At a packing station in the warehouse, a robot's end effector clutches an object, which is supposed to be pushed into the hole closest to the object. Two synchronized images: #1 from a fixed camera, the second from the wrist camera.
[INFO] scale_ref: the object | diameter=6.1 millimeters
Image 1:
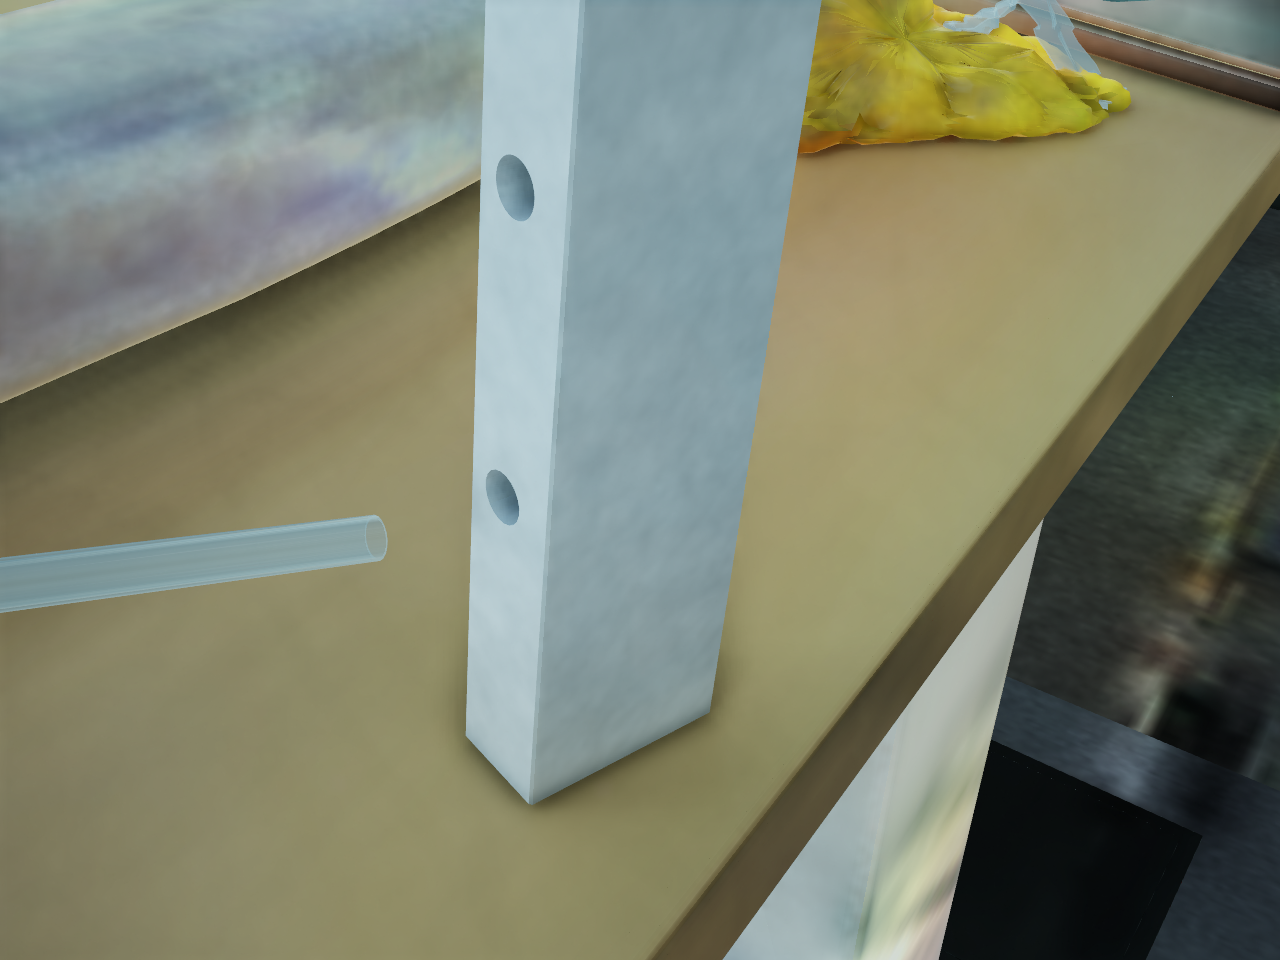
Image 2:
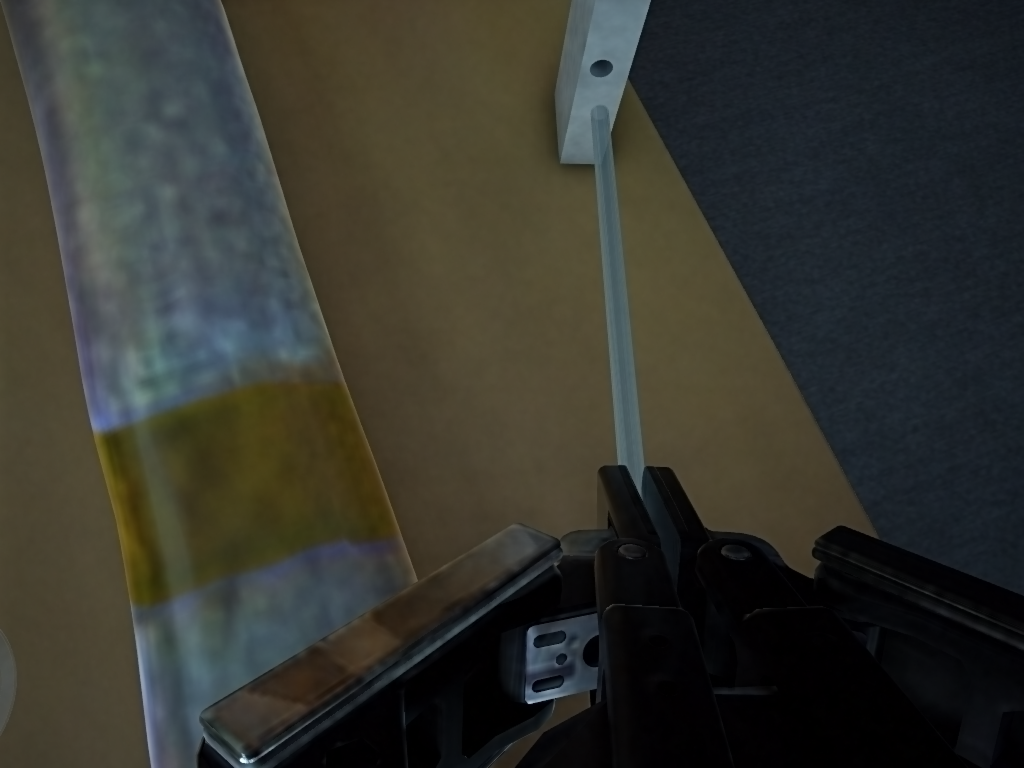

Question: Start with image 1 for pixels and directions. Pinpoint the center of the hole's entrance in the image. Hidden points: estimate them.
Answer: (502, 497)

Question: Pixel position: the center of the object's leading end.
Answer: (375, 537)

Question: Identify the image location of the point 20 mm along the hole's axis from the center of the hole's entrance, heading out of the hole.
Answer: (375, 545)

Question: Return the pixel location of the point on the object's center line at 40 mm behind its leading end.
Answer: (68, 576)

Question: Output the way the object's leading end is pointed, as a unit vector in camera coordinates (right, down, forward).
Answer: [0.78, -0.09, 0.62]

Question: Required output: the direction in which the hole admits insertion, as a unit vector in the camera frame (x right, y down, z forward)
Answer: [0.78, -0.31, 0.55]

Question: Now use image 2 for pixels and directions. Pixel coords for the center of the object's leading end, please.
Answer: (599, 112)

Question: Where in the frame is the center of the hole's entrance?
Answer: (601, 68)

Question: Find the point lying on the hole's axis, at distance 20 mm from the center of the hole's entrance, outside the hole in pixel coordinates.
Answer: (605, 114)

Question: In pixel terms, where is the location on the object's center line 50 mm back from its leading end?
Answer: (608, 214)

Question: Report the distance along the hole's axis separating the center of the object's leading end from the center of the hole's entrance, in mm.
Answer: 18.8 mm

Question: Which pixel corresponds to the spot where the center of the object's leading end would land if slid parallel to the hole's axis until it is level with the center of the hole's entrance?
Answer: (595, 69)

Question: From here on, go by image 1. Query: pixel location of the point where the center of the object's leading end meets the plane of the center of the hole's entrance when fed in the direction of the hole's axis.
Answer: (493, 493)

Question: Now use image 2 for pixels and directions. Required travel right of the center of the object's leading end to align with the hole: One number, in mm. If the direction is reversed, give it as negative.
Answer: 2.1

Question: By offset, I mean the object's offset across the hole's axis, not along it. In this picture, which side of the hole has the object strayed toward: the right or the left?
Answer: It has strayed toward the left.

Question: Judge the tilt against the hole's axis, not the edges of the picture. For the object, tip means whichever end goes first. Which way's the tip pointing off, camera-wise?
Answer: Away from the camera.

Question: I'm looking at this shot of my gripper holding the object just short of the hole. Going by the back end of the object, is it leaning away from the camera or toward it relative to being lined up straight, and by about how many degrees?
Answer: Toward the camera, 13°

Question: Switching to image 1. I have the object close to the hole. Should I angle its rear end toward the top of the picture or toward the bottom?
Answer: Bottom
